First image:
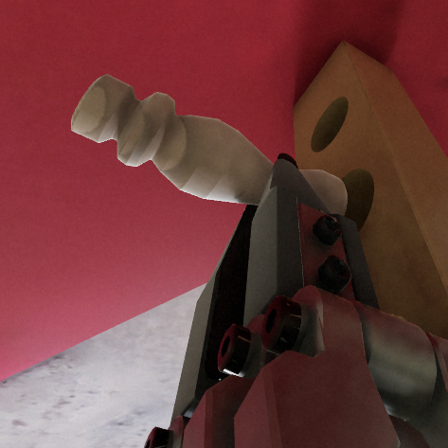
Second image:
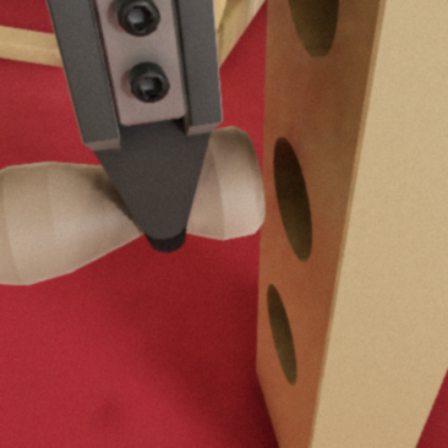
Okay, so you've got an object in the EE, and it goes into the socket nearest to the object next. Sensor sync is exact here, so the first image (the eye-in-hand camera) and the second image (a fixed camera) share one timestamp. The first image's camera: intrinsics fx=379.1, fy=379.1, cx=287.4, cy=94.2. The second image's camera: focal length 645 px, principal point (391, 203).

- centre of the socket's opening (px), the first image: (345, 207)
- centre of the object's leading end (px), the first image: (327, 214)
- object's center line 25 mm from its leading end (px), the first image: (258, 179)
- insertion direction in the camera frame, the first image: [0.85, 0.47, 0.26]
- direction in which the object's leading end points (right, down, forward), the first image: [0.84, 0.49, 0.25]
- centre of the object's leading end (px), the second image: (253, 178)
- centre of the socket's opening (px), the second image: (291, 199)
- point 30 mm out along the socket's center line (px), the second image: (149, 223)
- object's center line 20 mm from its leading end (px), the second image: (152, 193)
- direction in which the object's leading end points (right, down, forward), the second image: [0.92, -0.17, 0.36]
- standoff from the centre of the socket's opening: 0.0085 m
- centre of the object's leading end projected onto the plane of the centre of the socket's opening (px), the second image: (293, 172)
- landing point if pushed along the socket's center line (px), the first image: (349, 225)
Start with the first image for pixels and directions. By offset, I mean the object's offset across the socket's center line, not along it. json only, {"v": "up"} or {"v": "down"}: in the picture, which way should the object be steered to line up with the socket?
{"v": "up"}
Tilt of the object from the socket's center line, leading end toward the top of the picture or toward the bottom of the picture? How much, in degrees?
down, 1 deg
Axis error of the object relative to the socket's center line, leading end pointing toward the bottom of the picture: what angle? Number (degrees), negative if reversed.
1
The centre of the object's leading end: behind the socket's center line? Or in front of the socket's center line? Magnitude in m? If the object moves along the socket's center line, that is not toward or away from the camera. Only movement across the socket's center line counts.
in front, 0.0065 m
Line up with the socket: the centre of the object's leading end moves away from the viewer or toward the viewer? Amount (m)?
away, 0.0065 m
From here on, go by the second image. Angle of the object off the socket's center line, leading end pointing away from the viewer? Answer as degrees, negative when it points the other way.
-1
